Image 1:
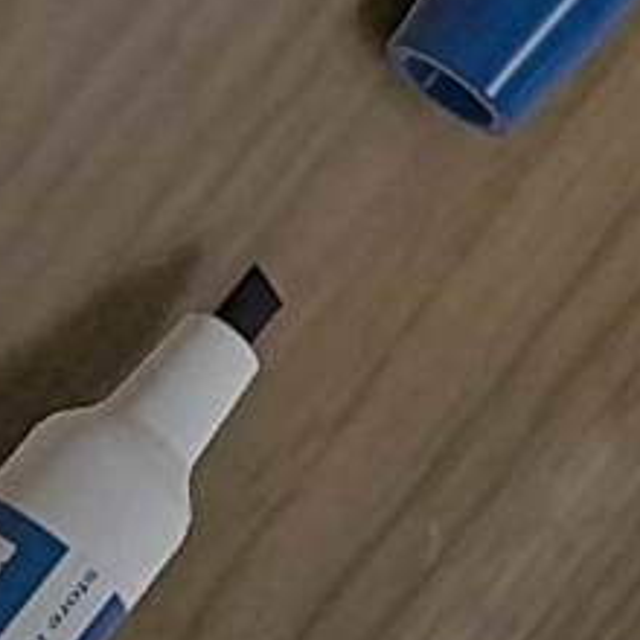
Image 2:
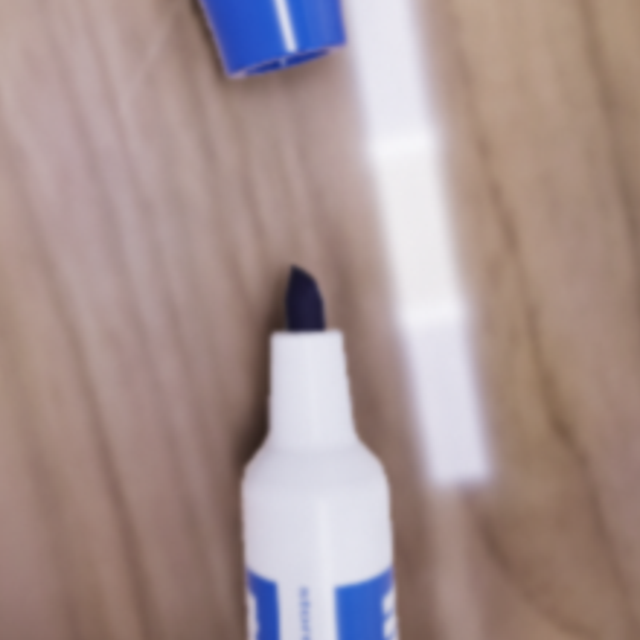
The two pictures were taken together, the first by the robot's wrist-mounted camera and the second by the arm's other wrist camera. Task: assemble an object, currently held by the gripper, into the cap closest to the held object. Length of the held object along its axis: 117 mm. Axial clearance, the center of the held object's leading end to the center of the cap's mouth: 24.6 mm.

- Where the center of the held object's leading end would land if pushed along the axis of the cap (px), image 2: [252, 70]
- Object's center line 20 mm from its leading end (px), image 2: [306, 421]

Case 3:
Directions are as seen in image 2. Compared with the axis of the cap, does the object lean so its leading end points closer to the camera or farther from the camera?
Farther
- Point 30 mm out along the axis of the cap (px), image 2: [340, 294]
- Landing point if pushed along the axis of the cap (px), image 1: [429, 67]

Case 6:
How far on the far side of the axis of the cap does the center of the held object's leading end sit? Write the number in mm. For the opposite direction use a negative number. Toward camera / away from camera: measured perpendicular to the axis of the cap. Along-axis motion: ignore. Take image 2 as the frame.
-0.8
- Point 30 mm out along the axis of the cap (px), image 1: [256, 332]

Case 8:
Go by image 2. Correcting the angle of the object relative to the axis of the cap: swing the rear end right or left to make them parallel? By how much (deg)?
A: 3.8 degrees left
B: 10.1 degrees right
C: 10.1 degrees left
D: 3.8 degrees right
B

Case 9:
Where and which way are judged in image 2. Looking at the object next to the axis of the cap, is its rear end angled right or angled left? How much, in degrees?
10.1 degrees left
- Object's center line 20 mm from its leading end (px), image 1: [146, 422]
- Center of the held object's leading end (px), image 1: [268, 270]
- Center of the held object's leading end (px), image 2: [298, 263]
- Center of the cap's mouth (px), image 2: [286, 62]
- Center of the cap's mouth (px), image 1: [447, 92]
